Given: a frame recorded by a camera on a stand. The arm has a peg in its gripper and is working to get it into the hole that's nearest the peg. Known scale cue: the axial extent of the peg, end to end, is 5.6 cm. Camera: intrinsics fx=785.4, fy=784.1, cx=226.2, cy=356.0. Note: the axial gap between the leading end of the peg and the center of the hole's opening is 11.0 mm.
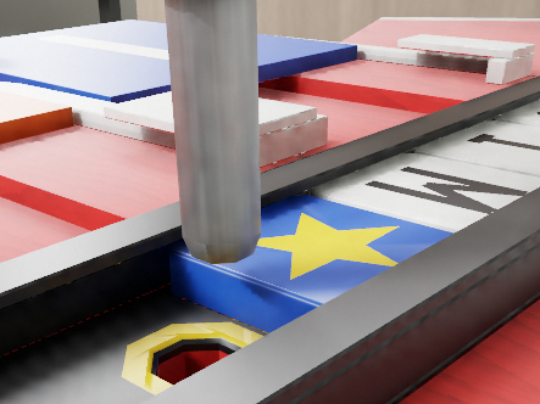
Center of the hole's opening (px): (200, 358)
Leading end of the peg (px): (222, 252)
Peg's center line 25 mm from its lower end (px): (211, 24)
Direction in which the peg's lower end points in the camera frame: [0.04, 0.85, 0.52]
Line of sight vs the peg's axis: 66°
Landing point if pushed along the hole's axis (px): (225, 334)

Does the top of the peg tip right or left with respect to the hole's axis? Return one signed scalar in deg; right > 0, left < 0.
-1

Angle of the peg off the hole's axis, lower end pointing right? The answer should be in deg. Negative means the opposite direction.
1

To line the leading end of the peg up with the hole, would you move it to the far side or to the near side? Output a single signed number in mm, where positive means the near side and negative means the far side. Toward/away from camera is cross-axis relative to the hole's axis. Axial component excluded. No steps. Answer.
6

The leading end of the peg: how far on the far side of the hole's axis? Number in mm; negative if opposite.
6
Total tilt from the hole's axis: 2°
